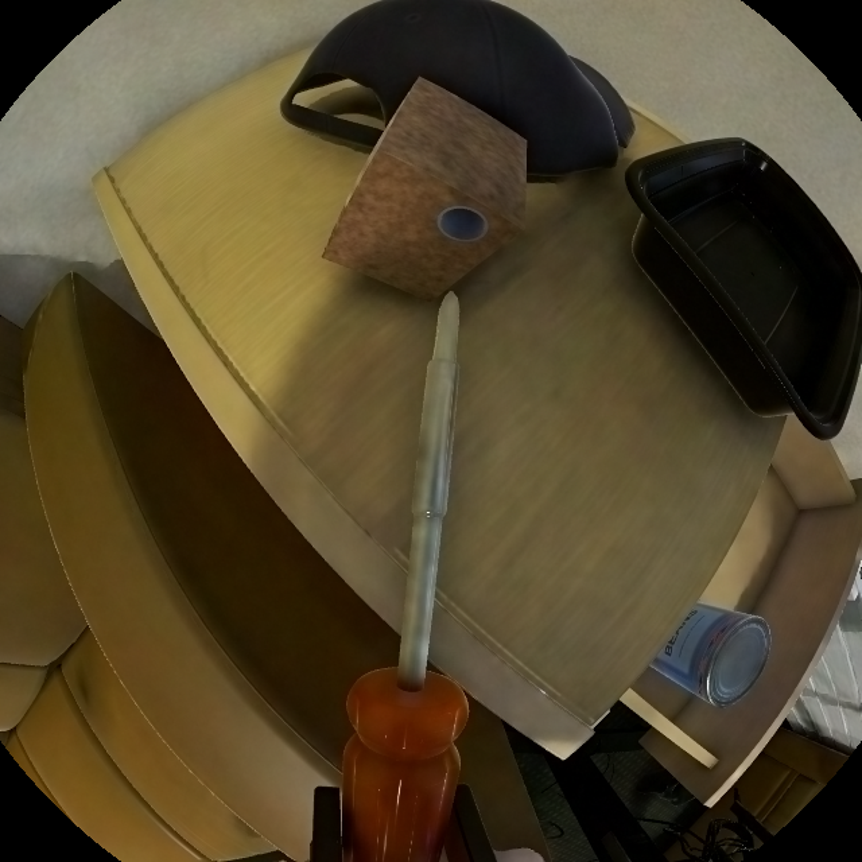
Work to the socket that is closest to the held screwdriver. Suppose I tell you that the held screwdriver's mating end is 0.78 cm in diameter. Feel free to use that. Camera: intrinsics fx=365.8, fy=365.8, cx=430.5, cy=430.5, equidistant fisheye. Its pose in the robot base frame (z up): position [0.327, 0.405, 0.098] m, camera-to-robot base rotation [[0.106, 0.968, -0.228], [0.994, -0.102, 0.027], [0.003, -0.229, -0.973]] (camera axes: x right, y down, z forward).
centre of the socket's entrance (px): (462, 224)
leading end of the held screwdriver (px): (451, 291)
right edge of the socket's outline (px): (484, 228)
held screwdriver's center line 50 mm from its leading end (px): (432, 481)
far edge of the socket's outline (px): (459, 239)
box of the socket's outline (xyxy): [440, 208, 484, 239]
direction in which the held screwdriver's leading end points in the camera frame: [0.10, -0.97, 0.22]
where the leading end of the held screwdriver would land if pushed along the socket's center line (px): (462, 229)

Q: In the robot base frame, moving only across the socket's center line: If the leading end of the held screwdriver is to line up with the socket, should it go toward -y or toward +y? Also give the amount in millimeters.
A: -y, 0.1 mm

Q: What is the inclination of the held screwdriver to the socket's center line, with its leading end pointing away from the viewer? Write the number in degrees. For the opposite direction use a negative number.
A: 0

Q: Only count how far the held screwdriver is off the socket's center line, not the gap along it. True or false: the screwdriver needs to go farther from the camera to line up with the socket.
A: False

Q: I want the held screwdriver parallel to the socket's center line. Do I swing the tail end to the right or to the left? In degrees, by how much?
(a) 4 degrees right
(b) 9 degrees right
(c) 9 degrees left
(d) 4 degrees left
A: d

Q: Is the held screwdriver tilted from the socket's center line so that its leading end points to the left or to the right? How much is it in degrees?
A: left, 4 degrees

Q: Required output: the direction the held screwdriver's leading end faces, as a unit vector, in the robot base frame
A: [-0.98, 0.21, 0.01]

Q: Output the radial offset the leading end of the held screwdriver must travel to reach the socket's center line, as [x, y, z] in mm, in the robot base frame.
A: [0.0, -0.1, 2.0]

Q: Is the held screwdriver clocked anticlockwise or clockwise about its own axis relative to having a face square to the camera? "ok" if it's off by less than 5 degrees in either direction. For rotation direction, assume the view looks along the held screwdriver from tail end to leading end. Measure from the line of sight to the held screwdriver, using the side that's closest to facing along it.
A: clockwise

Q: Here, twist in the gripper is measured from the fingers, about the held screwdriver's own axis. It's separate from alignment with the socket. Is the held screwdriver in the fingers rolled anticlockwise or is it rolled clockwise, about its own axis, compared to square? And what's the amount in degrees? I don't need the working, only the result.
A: clockwise, 3 degrees
